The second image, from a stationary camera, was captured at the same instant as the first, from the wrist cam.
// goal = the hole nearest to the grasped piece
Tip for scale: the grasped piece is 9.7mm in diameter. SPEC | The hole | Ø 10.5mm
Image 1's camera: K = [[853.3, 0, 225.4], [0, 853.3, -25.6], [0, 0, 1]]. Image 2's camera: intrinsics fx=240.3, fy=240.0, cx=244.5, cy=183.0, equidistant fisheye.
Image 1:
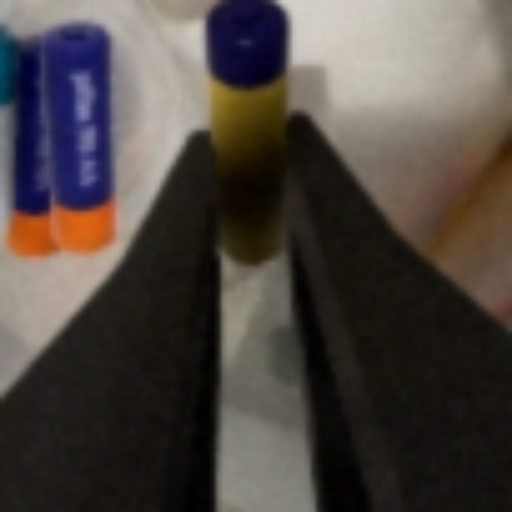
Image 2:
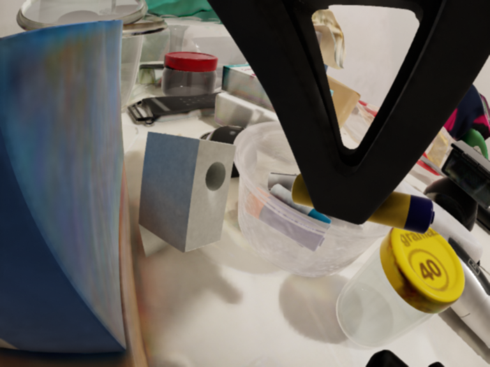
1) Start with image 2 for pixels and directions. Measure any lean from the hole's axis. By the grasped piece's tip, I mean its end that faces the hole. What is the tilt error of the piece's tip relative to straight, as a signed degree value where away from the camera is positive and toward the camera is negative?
+2°
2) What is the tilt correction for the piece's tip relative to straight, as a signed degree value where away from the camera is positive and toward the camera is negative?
-2°
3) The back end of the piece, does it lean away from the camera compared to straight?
No
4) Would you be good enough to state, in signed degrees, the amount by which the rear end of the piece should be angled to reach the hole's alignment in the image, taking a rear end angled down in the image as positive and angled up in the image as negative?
+3°
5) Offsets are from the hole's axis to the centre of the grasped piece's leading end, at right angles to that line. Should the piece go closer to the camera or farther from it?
Closer
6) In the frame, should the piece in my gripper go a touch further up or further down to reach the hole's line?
down
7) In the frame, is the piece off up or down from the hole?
up
